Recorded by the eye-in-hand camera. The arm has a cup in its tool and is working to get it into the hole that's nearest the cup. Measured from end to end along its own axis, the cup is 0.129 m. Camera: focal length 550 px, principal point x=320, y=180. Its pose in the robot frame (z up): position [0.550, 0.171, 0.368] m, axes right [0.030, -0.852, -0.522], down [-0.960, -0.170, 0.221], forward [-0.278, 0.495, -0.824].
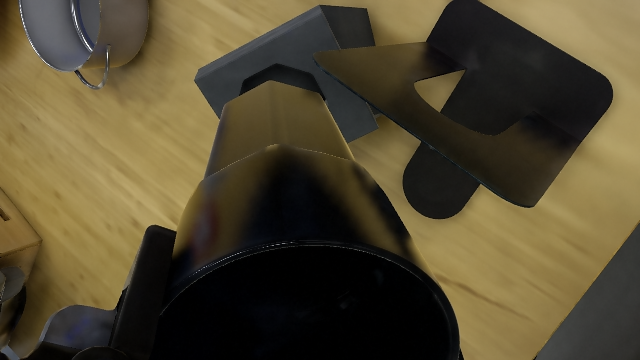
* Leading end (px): x=277, y=139
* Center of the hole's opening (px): x=281, y=108
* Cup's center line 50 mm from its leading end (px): x=283, y=198
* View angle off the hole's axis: 22°
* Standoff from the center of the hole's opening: 105 mm
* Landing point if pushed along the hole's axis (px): x=278, y=66
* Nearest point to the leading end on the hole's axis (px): x=281, y=193
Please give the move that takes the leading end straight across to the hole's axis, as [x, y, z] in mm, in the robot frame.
[-26.7, 1.9, -6.2]
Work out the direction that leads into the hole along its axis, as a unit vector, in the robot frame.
[0.22, 0.57, -0.79]
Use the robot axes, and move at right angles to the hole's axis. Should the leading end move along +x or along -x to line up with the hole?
-x
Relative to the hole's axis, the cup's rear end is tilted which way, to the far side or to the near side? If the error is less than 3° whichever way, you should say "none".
none
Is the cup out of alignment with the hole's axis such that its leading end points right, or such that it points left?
Left
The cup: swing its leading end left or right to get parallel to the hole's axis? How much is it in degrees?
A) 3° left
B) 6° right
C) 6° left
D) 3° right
D
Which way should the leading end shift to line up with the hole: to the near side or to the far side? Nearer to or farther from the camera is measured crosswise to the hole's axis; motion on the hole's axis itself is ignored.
Far side
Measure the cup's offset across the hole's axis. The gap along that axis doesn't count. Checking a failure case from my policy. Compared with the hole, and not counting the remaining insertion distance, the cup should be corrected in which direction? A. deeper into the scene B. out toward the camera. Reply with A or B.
A
